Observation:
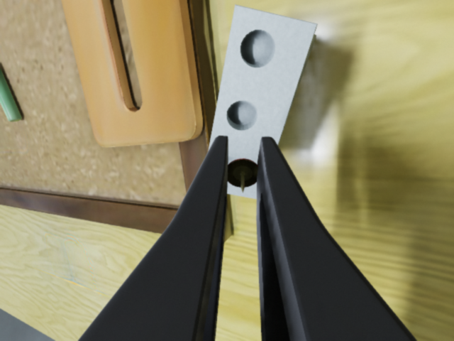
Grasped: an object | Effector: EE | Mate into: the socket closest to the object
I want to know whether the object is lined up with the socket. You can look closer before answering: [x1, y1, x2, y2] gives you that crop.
[160, 90, 320, 250]
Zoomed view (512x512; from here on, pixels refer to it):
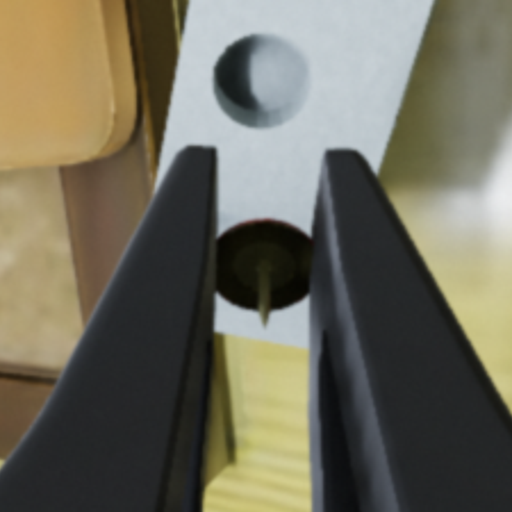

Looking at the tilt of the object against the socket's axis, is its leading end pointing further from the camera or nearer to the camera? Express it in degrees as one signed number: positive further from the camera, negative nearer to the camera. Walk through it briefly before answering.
Leading end at (263,252)
10 mm back along its center line: (264,321)
If it were straight, that would be at (265,309)
The difference has a component of 12.5 px further from the camera
At about 9.52 px/mm, that's 12.5 / 9.52 = 1.3 mm
Its rear end leans asin(1.3 / 10) = 7° that way, so its leading end points nearer to the camera
=> -7

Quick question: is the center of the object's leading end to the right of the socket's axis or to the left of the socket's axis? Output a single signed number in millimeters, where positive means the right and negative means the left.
-0.5

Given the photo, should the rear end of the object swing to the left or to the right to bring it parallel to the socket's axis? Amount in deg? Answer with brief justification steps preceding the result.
Leading end at (263,252)
10 mm back along its center line: (264,321)
If it were straight, that would be at (265,309)
The difference has a component of 1.5 px to the left
At about 11.46 px/mm, that's 1.5 / 11.46 = 0.1 mm
Its rear end leans asin(0.1 / 10) = 1° that way, so its leading end points to the right
=> 1 degree right

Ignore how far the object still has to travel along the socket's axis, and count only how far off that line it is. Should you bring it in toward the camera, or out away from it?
In toward the camera

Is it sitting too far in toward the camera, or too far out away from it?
Too far out away from it

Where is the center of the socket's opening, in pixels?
(261,82)

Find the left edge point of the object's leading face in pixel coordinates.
(211,254)

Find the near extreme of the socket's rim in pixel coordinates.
(259,33)

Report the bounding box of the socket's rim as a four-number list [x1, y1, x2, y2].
[212, 33, 311, 128]

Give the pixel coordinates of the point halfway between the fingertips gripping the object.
(267,191)

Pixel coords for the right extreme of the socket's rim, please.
(311,79)

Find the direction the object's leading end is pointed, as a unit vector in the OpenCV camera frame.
[0.04, -0.61, 0.79]

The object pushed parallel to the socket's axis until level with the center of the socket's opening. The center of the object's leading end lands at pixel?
(259,125)

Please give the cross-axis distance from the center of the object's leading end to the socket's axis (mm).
5.8
